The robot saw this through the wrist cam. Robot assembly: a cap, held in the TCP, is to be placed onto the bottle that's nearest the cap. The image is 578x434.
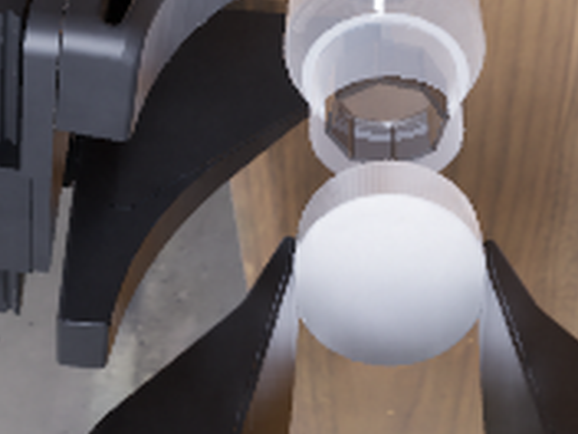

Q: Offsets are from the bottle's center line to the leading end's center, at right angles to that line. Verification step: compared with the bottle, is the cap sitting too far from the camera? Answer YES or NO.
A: YES

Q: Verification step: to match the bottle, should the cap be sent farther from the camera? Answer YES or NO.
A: NO

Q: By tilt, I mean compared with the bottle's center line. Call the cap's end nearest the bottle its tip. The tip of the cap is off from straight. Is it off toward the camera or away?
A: away
